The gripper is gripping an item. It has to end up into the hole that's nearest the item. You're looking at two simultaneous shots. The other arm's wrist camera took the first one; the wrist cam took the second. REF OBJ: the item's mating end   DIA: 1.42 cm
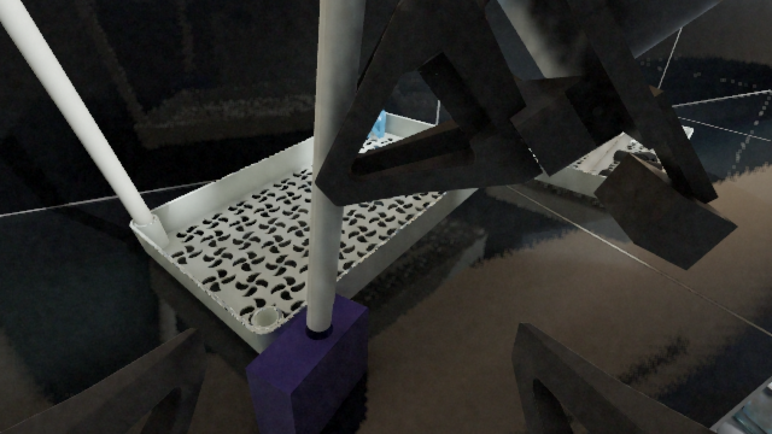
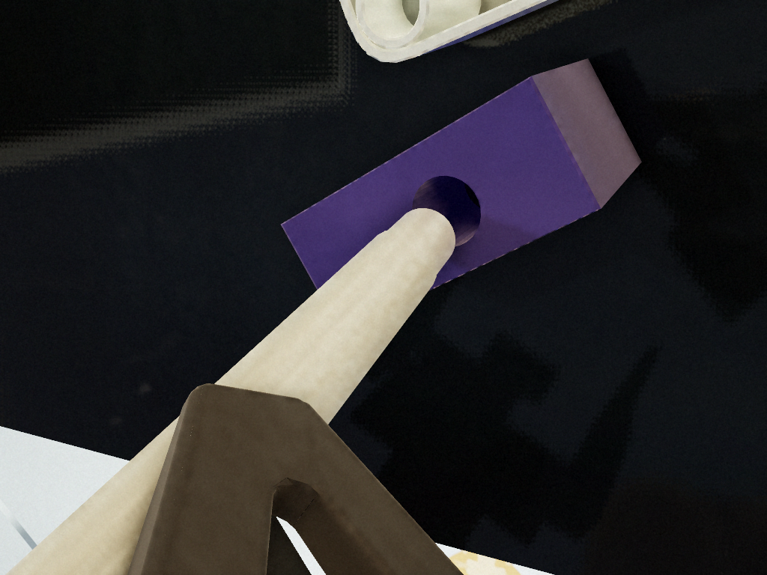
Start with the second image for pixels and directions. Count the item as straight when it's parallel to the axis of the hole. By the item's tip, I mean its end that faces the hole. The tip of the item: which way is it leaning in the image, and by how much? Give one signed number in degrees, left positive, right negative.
5°

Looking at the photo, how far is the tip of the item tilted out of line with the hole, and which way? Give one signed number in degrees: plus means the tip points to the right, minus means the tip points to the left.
-5°

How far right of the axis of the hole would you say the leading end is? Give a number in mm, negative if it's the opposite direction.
-1.2

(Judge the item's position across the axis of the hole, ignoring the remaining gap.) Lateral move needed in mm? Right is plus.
1.2 mm

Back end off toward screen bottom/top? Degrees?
Toward screen bottom, 3°

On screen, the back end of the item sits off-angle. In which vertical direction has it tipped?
Down

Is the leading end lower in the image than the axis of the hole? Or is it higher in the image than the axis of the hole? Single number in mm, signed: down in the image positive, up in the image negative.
3.6
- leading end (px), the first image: [318, 323]
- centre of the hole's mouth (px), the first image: [319, 329]
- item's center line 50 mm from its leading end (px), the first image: [324, 247]
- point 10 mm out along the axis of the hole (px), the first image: [318, 316]
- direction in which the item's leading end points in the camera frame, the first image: [-0.14, 0.85, 0.50]
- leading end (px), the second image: [426, 236]
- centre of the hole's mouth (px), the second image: [445, 211]
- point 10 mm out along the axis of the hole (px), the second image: [428, 222]
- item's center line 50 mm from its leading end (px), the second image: [336, 336]
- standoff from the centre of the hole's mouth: 8.1 mm
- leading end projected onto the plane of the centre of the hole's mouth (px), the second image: [440, 227]
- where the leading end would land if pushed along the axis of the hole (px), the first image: [319, 334]
